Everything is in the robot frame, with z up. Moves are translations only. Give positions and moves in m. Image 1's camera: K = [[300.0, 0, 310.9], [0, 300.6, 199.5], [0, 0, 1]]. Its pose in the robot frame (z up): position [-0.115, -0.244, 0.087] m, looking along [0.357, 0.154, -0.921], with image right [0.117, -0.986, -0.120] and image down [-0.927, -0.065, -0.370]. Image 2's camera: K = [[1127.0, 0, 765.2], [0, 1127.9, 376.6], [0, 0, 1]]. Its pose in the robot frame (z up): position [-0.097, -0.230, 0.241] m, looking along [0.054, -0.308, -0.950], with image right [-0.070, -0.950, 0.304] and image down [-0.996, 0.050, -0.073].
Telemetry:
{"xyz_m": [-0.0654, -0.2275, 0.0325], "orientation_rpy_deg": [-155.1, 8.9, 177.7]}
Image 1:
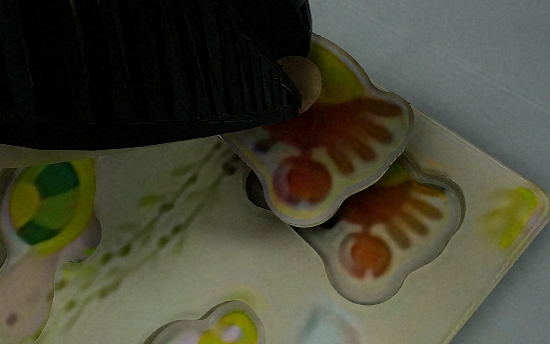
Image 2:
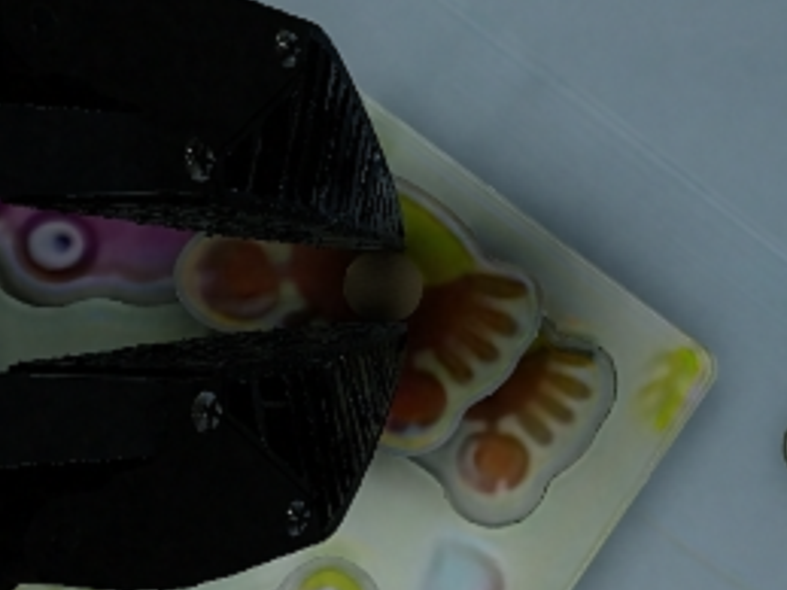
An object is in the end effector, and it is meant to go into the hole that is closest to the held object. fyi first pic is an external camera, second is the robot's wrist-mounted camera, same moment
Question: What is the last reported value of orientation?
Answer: [-155.1, 8.9, 177.7]
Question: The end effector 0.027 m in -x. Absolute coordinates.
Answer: [-0.0924, -0.2275, 0.0325]
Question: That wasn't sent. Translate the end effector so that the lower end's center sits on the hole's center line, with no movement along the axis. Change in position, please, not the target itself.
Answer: [-0.0152, -0.0157, 0.0000]
